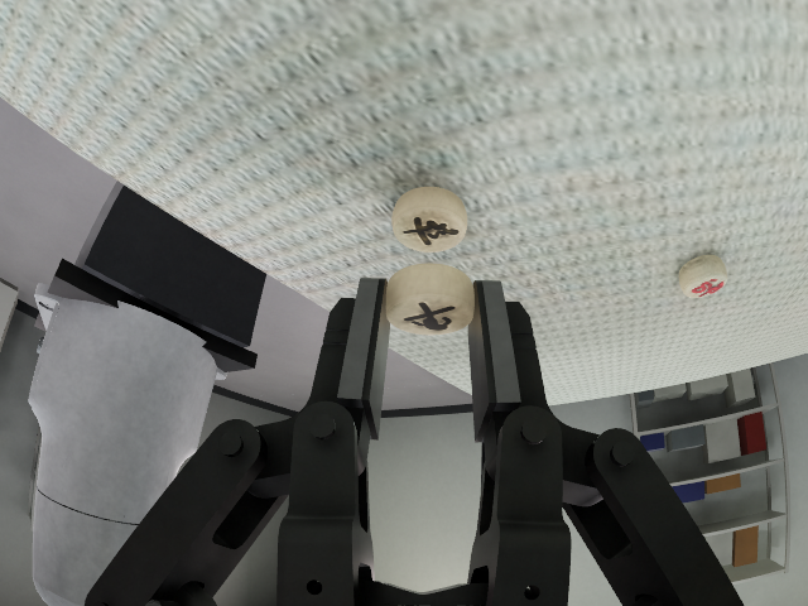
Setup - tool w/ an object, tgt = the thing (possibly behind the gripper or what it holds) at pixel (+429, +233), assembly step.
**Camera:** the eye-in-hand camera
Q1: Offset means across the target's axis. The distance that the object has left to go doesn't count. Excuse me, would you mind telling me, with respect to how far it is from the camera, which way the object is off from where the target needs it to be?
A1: Too near the camera

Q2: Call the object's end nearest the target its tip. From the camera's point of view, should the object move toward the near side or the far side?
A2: Toward the far side.

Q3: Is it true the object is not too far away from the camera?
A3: Yes
